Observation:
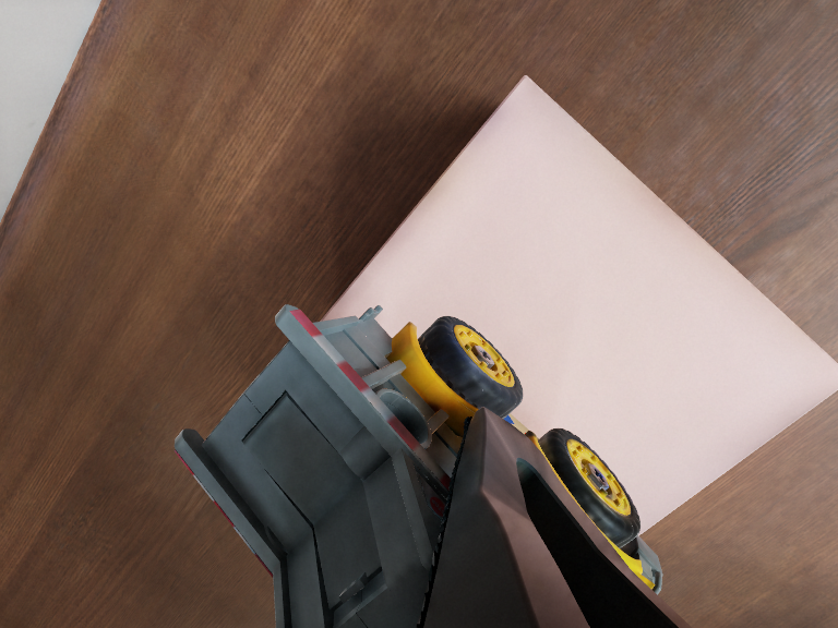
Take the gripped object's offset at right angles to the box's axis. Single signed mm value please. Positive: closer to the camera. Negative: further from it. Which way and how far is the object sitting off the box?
5
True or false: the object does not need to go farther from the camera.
False
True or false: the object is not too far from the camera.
True
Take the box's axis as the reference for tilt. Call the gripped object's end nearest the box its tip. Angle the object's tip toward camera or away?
toward
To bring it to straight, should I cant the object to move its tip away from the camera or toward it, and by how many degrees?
Tip toward the camera, 9°
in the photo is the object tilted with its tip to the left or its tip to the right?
right
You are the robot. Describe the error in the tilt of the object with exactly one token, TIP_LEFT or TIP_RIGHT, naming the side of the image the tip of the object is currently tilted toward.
TIP_RIGHT
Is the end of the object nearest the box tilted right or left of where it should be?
right
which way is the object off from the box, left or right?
left
